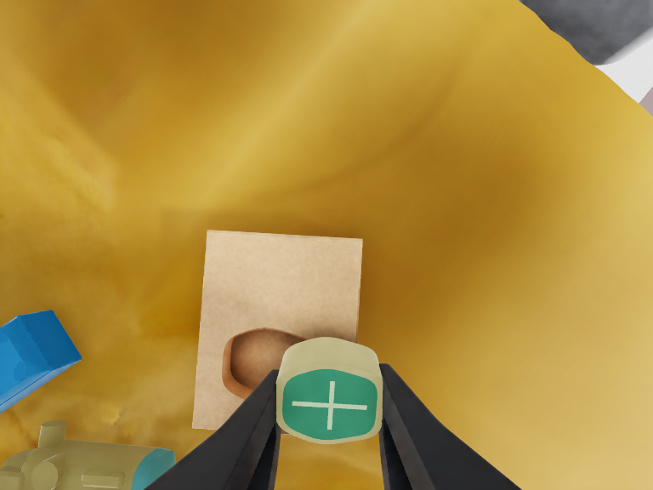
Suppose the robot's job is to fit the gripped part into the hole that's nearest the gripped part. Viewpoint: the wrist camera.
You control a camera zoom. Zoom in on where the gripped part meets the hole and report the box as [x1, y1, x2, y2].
[130, 140, 480, 490]
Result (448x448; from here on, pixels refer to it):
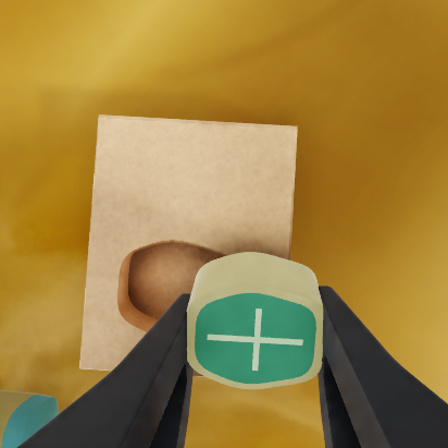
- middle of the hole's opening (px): (176,289)
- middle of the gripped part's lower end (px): (254,299)
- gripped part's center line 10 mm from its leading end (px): (255,322)
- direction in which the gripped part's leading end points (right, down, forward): [0.01, -0.15, 0.99]
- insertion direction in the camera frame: [0.01, 0.05, 1.00]
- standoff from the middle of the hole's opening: 7.5 mm
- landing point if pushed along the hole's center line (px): (254,290)
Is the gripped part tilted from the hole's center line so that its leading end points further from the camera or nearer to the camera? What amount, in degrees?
11 degrees nearer
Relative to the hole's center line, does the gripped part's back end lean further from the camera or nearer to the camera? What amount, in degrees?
11 degrees further
